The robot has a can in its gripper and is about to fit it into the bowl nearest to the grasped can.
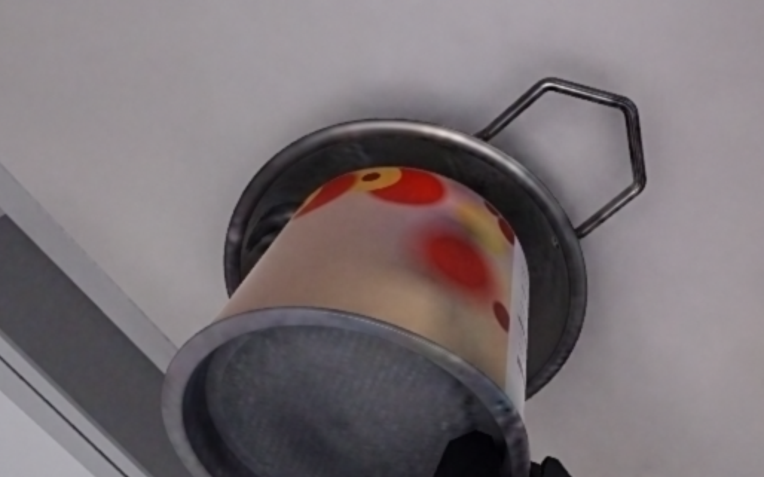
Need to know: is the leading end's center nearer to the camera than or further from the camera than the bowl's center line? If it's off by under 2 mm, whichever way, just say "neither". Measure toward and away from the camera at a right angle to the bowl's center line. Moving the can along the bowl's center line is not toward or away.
Nearer
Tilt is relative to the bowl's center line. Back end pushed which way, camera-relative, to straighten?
Toward the camera.
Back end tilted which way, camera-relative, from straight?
Away from the camera.
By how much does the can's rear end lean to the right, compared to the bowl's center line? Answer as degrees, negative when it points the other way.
-1
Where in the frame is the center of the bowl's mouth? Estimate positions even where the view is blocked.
(399, 298)
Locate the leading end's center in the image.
(404, 278)
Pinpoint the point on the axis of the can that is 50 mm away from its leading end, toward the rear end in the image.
(349, 433)
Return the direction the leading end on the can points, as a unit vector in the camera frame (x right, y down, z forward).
[0.17, -0.52, 0.84]
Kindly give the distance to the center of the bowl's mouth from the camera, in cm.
15.8 cm
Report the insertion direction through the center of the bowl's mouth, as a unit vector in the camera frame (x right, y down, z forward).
[0.13, -0.47, 0.87]
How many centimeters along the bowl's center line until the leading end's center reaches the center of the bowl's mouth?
0.36 cm
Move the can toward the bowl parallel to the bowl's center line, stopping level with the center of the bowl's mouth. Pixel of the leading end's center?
(406, 271)
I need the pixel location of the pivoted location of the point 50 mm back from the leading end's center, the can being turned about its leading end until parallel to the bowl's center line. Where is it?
(359, 423)
